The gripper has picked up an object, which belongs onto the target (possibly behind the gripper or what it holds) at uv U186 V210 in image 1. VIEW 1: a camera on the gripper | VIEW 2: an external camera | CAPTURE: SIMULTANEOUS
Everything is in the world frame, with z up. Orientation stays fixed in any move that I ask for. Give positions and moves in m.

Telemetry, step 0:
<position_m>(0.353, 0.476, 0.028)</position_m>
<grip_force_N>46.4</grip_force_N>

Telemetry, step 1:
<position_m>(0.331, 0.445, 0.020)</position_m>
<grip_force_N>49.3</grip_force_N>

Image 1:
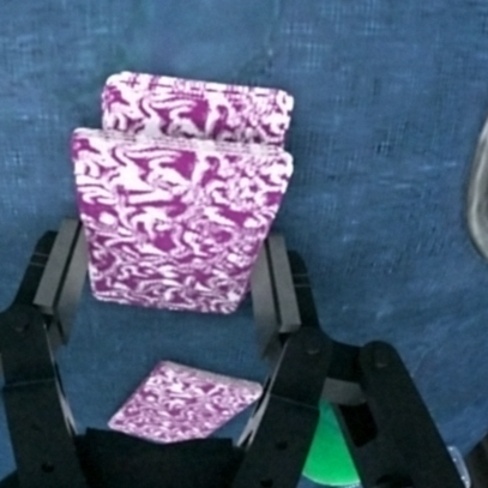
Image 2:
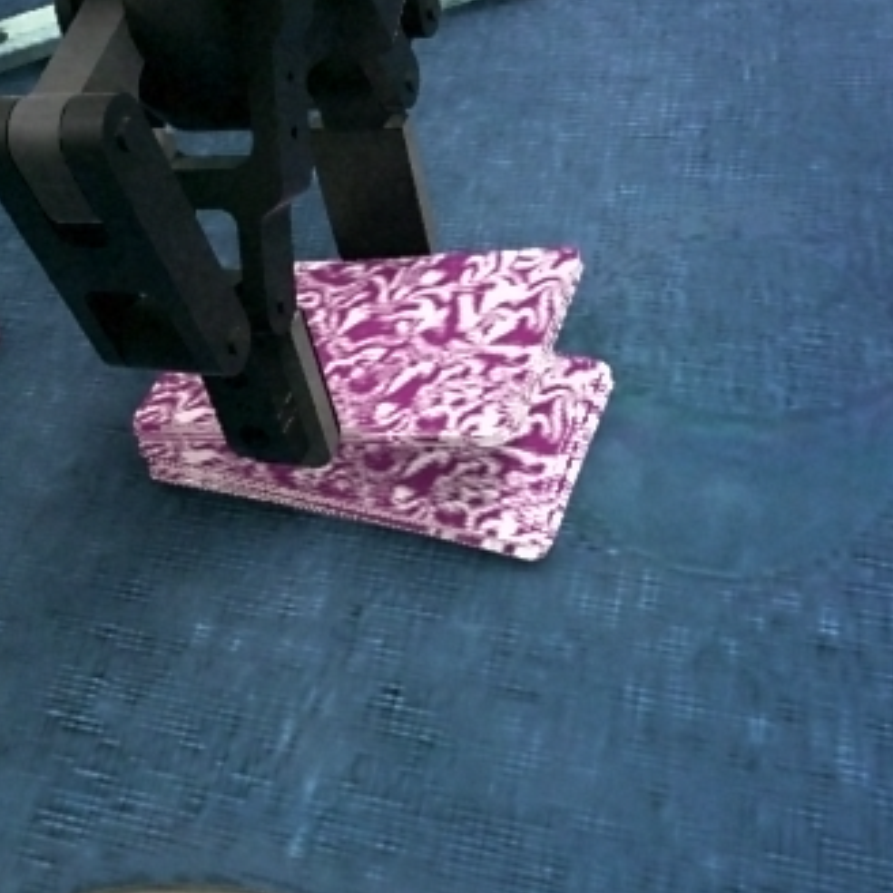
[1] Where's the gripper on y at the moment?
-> 0.445 m

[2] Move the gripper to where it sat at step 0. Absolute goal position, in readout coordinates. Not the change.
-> (0.353, 0.476, 0.028)
